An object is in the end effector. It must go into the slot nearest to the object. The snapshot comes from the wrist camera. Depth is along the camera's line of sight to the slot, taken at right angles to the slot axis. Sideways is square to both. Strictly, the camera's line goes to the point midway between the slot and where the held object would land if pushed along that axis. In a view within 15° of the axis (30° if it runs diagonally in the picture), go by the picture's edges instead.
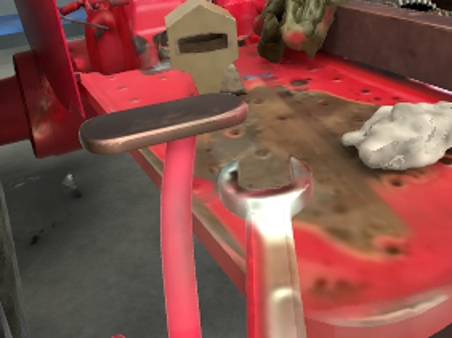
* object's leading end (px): [264, 162]
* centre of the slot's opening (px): [203, 43]
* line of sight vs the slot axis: 16°
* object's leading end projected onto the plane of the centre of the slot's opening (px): [205, 38]
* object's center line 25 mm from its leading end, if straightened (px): [280, 198]
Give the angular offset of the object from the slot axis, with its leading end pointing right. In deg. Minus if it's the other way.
11
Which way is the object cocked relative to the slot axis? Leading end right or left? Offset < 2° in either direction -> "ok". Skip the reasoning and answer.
right
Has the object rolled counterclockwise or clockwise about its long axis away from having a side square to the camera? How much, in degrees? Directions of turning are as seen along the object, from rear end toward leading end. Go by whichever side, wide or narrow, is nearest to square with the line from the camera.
1° counterclockwise
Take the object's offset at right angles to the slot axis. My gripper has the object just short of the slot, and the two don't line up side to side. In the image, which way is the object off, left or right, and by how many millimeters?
Right, 3.6 mm
